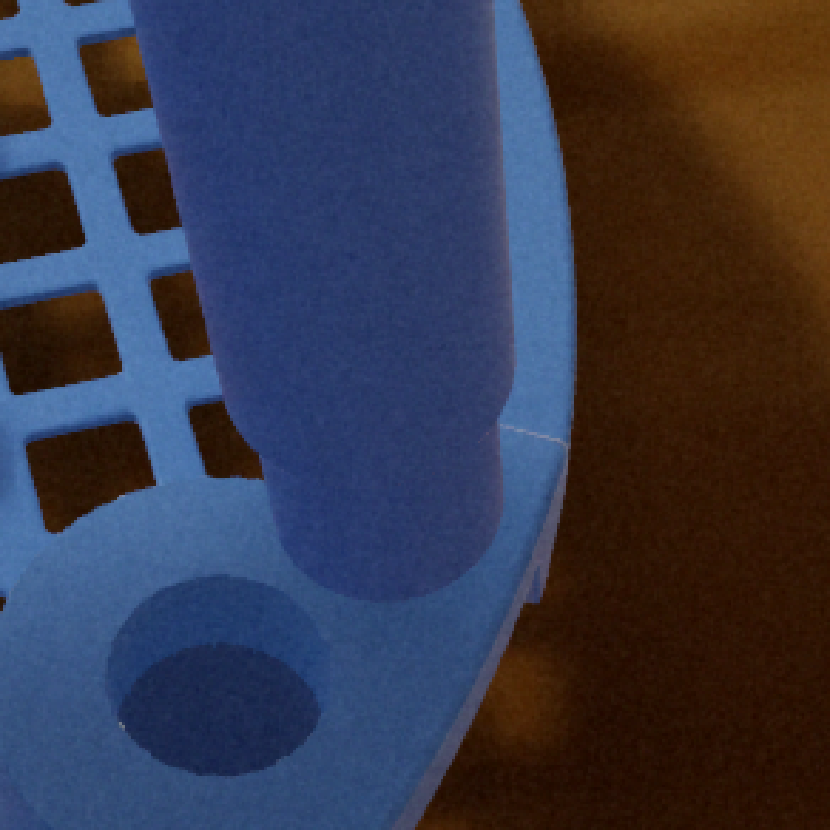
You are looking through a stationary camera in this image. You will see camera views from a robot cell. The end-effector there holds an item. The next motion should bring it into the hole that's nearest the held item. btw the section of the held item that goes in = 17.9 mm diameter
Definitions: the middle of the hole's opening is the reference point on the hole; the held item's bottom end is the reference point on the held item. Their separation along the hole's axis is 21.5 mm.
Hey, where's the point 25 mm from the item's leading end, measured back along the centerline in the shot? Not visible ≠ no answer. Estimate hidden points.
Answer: (361, 323)
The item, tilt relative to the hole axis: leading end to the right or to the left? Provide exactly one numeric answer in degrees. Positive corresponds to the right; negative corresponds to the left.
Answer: 7
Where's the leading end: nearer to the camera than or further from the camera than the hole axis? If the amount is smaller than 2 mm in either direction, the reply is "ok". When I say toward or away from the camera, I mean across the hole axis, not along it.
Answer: Further
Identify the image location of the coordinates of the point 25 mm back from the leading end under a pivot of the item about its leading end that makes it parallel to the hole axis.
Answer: (408, 317)
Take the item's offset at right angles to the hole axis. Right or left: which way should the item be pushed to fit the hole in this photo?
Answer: It should be pushed to the left.
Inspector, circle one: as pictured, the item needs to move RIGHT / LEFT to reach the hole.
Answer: Left
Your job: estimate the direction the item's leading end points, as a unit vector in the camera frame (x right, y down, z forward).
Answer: [0.11, 0.55, 0.83]
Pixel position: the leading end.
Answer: (388, 506)
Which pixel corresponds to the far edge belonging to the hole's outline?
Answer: (227, 575)
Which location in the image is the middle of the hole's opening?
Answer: (220, 673)
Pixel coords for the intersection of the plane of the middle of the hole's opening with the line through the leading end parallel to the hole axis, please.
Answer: (374, 639)
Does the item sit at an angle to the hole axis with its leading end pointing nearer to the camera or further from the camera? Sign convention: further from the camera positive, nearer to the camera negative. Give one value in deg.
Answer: 1
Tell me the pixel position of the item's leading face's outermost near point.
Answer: (385, 608)
